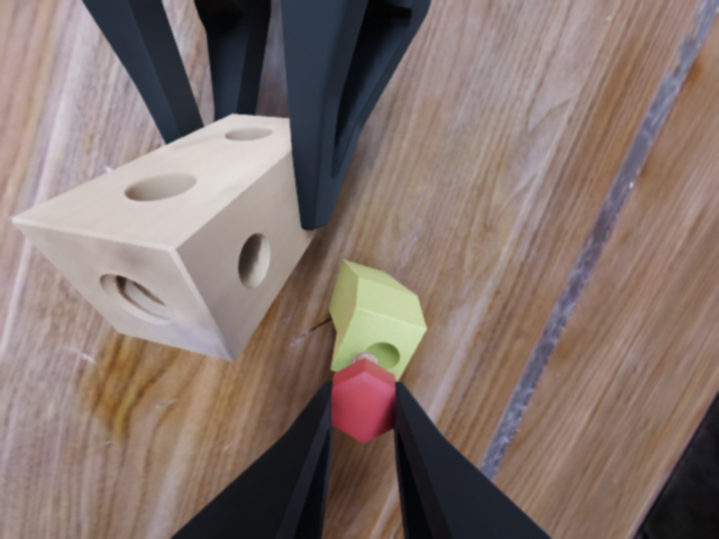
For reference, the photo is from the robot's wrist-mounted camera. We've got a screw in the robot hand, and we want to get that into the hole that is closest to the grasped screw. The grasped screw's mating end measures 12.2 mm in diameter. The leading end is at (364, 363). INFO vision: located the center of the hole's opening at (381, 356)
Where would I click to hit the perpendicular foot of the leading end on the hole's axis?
(382, 363)

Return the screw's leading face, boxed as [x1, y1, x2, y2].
[351, 350, 378, 376]

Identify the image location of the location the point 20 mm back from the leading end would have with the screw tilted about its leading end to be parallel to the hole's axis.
(363, 401)

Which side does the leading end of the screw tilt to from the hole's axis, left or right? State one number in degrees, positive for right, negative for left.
-1

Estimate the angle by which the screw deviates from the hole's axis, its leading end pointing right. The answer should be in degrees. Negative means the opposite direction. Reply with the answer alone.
-1

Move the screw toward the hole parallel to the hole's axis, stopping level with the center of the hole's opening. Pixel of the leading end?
(365, 357)

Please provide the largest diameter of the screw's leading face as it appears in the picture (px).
27

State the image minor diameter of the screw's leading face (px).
26

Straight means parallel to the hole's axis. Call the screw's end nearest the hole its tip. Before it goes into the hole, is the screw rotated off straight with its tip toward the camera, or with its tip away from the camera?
It's rotated with its tip away from the camera.

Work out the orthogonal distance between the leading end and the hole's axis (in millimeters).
7.8
